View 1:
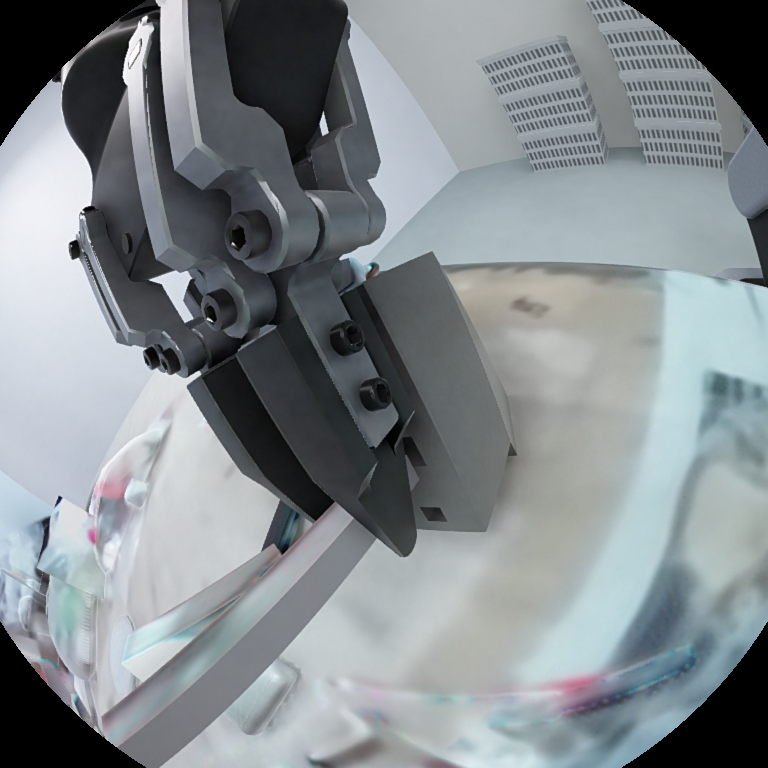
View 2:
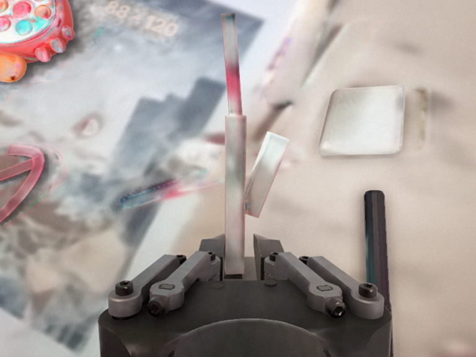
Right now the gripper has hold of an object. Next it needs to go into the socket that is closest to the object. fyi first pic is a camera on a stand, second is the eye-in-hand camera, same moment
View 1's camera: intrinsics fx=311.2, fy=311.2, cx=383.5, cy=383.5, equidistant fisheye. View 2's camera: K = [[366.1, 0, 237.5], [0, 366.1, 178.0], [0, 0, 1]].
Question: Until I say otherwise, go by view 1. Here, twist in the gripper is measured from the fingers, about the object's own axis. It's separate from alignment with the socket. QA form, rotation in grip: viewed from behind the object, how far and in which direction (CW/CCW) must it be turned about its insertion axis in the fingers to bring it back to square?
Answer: 5.0° CW
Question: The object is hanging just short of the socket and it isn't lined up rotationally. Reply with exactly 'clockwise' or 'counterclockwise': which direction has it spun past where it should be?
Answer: counterclockwise
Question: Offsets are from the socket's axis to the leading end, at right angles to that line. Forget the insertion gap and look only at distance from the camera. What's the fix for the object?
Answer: Move it toward the camera.
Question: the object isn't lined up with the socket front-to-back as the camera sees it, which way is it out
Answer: back, away from the camera
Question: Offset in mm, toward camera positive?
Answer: -4.4 mm
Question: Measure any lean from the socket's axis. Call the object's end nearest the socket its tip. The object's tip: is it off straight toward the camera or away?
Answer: Away, by 5.9°.
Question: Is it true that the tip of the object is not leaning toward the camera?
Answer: Yes
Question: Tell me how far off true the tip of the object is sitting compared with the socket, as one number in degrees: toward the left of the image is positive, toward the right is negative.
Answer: -4.6°
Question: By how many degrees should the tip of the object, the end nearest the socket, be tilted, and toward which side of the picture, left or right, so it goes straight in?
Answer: 4.6° to the left
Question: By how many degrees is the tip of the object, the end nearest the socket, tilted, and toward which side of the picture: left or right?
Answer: 4.6° to the right
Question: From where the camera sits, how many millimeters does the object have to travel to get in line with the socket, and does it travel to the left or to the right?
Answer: 1.9 mm, to the left
